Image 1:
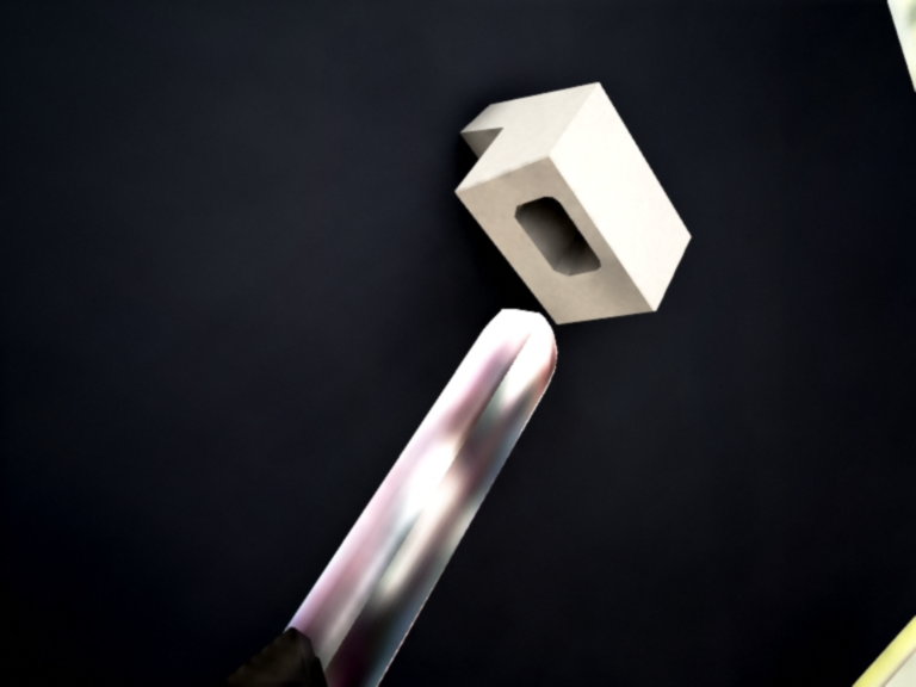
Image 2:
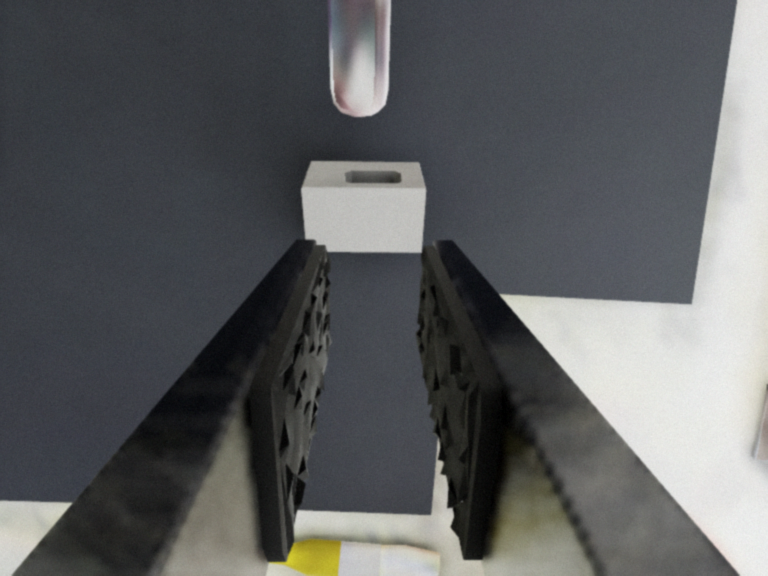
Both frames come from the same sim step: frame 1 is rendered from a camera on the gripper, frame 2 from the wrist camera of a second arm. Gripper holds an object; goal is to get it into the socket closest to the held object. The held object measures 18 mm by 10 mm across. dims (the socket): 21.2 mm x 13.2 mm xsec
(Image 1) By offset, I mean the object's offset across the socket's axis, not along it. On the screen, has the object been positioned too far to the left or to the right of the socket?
It has been positioned too far to the right.
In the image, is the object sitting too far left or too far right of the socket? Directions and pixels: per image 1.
Right
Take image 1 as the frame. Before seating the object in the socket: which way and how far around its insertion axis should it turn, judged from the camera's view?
counterclockwise 20°
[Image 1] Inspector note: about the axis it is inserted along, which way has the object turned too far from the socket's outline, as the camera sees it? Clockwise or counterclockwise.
clockwise
